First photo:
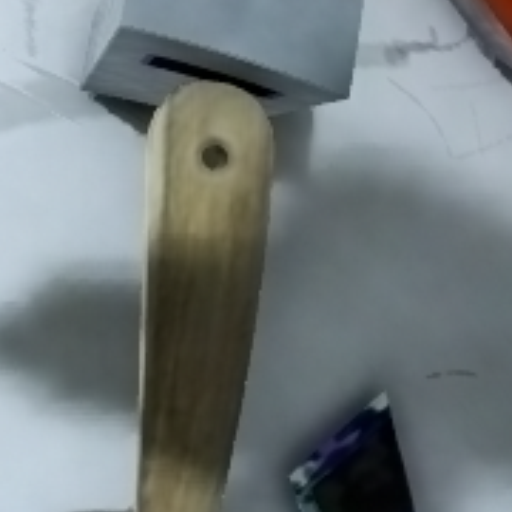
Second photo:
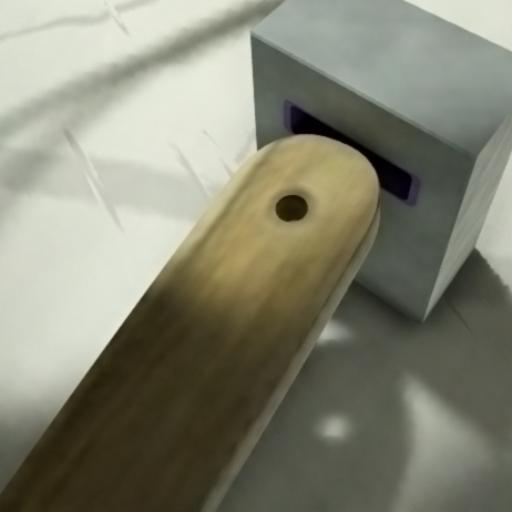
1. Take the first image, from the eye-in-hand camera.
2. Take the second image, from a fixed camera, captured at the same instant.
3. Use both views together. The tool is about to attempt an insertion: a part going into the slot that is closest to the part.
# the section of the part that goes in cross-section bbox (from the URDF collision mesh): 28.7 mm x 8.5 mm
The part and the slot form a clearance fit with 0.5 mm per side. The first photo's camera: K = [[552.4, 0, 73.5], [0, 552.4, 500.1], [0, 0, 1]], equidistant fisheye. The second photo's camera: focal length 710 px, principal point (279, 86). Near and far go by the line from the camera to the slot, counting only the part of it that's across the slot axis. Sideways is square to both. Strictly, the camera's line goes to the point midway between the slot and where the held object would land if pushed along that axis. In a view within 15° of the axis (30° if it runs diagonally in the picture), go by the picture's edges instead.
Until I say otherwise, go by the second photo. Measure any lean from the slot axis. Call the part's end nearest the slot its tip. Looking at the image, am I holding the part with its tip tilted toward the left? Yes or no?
Yes

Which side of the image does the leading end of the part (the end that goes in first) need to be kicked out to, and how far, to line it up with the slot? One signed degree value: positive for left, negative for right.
-8°

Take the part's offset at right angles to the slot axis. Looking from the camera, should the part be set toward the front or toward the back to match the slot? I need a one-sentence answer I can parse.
It should be set toward the back.

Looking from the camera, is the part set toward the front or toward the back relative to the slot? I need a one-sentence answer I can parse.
It is set toward the front.

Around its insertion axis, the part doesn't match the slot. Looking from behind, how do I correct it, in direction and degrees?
Clockwise by 5°

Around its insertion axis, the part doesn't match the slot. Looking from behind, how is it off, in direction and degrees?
Counter-clockwise by 5°
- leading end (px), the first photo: (213, 83)
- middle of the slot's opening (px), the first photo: (213, 76)
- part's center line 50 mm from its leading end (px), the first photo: (201, 288)
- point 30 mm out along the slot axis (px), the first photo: (190, 193)
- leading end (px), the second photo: (339, 151)
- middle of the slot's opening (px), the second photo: (347, 152)
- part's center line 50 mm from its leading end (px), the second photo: (197, 370)
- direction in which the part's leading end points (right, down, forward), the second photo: [0.51, -0.65, 0.57]
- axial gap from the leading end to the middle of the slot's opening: 2.5 mm
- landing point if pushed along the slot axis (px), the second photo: (346, 143)
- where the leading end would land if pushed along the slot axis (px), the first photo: (215, 74)

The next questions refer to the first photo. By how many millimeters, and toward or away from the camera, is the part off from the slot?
2.5 mm toward the camera.

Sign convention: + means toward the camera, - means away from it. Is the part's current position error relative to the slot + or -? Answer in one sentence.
The error is +.
